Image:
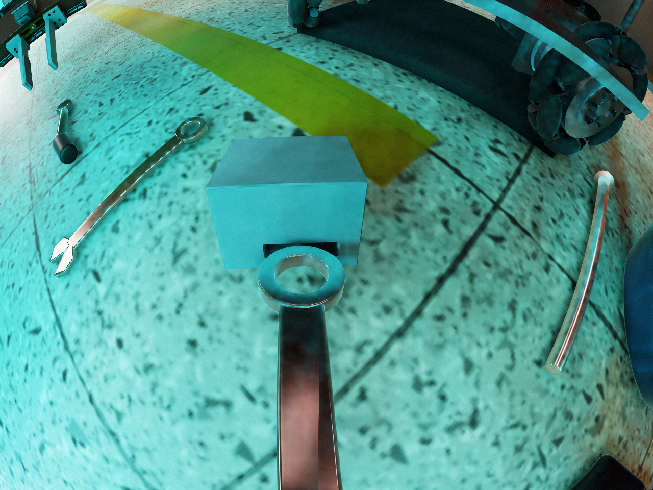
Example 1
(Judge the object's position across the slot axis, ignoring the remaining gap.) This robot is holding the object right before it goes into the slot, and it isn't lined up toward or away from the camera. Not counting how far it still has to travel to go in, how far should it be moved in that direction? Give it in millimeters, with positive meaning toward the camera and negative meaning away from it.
-2.0 mm

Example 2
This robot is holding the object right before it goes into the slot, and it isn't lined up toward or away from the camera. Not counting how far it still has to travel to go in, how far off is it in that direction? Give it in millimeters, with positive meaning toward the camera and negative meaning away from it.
+2.0 mm

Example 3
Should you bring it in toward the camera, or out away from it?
Out away from it

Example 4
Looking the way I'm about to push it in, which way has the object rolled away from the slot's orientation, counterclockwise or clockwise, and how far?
Clockwise, 2°.

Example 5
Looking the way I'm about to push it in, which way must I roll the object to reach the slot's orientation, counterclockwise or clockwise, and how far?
Counterclockwise, 2°.
